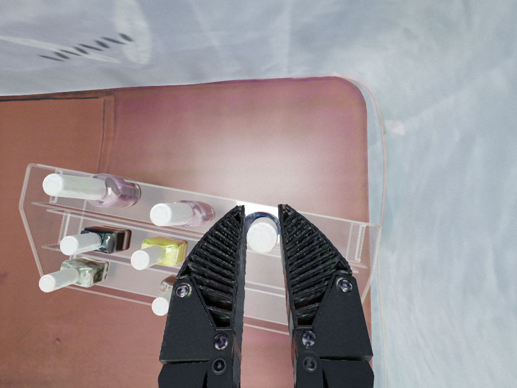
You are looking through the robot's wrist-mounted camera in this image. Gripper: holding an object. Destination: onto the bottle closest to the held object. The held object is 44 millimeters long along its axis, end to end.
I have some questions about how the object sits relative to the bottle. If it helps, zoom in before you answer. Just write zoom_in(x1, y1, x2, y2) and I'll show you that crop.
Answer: zoom_in(220, 180, 320, 280)
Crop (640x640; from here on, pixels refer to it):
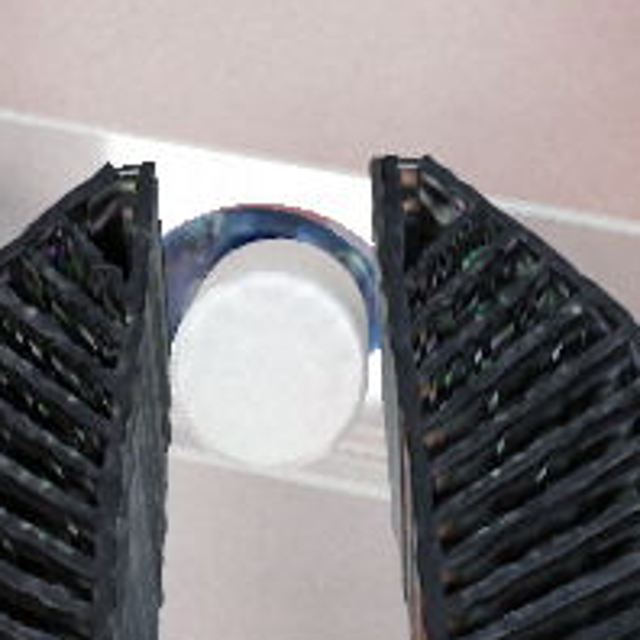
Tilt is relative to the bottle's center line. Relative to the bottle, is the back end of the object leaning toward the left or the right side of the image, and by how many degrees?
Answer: Toward the right side, 1.6 degrees
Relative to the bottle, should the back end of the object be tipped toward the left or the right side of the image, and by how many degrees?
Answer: Toward the left side, 1.6 degrees
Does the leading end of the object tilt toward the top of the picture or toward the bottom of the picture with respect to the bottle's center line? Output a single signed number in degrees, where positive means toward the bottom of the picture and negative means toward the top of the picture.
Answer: 0.2
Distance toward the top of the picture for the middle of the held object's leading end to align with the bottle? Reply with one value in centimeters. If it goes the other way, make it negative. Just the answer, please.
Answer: 0.01
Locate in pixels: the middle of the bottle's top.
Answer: [241, 325]
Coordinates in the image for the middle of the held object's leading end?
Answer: [279, 326]
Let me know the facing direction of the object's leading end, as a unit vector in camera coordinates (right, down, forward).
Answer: [0.04, 0.06, 1.00]
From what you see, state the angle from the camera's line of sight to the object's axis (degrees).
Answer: 4.4
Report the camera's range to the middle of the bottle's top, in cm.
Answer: 17.5 cm
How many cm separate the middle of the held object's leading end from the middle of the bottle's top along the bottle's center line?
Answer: Hard to tell from nearly end-on: probably 0.00 to 1.00 cm. A side view would settle it.
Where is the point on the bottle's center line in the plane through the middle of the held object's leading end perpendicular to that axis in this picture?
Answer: [240, 325]
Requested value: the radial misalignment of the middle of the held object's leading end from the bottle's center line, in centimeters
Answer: 0.39
